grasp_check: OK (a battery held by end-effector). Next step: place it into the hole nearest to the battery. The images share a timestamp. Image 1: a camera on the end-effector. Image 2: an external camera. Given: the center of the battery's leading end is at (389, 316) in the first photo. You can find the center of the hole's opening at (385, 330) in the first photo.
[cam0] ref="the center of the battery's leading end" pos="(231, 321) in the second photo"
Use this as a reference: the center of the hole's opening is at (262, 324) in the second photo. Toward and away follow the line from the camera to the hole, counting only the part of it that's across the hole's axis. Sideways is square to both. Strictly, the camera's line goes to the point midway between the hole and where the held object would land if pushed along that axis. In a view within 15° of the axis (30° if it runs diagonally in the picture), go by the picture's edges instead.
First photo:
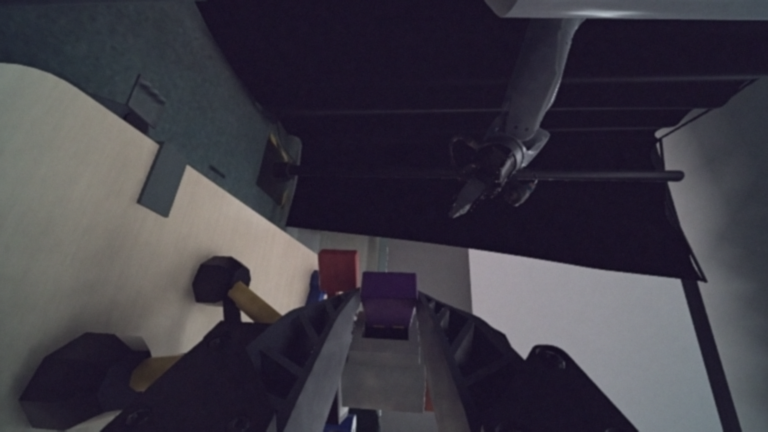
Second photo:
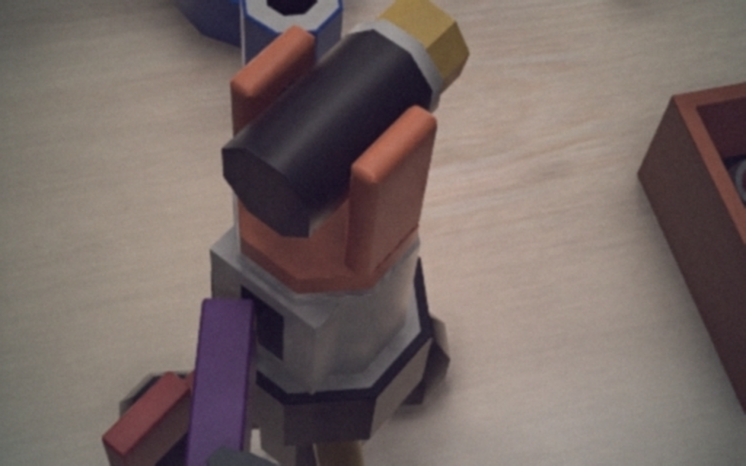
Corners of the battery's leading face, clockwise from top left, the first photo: (368, 305), (409, 307), (410, 328), (367, 327)
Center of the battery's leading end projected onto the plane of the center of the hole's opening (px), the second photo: (244, 308)
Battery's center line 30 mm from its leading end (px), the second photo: (220, 440)
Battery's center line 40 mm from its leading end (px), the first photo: (389, 292)
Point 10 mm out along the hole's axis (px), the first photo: (385, 315)
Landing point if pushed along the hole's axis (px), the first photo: (388, 323)
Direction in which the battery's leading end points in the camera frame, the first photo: [0.02, 0.59, 0.80]
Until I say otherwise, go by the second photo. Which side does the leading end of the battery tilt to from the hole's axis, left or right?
Left
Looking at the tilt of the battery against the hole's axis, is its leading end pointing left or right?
Left
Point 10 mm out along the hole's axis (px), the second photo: (234, 353)
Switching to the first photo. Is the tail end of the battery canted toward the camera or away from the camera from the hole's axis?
Toward
